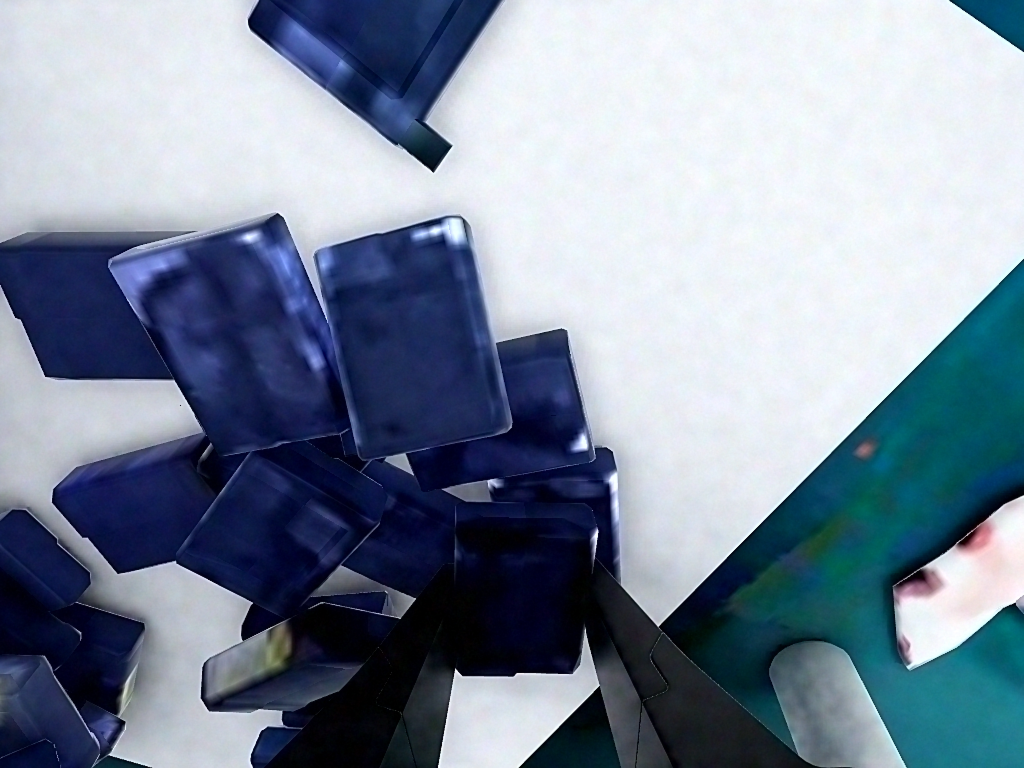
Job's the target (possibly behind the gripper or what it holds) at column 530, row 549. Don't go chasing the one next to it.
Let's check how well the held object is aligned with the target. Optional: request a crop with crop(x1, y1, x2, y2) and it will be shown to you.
crop(370, 380, 660, 670)
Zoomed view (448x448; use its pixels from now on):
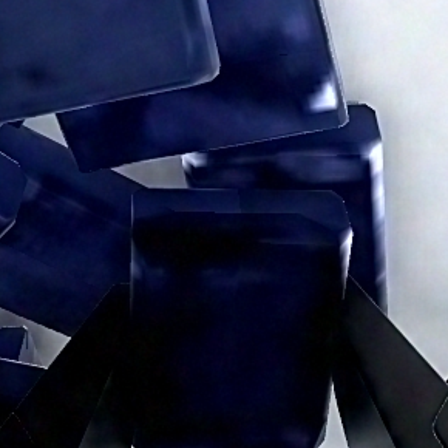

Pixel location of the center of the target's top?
(248,262)

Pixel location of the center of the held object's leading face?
(228,296)

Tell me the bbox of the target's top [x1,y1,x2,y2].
[188, 157, 300, 352]

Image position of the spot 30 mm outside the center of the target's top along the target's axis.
(244,411)

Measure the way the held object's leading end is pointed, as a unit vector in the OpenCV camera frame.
[-0.05, -0.41, 0.91]

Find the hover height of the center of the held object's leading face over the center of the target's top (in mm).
6.3

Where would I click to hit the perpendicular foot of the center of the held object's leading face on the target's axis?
(247,289)

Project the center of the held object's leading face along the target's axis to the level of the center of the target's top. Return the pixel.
(229,269)

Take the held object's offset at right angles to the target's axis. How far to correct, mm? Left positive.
-3.3 mm

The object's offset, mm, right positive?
-3.3 mm

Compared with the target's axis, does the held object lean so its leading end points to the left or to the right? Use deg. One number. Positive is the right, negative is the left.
-5

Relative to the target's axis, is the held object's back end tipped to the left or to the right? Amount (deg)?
5° right

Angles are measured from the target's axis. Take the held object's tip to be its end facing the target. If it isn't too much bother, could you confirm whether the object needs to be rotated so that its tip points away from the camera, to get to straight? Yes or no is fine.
No

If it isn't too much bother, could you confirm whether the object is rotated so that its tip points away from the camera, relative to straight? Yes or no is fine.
Yes

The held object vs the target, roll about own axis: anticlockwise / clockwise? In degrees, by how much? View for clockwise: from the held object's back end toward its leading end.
9° clockwise

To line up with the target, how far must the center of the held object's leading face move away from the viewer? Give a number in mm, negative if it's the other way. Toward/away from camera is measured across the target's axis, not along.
-1.9

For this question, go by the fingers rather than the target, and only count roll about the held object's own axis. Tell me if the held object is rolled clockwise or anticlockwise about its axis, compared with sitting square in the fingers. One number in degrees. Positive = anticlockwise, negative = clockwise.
-6

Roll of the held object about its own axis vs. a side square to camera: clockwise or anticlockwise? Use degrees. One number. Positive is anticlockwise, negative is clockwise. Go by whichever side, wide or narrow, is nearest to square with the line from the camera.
-7

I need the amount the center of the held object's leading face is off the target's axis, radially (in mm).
3.8
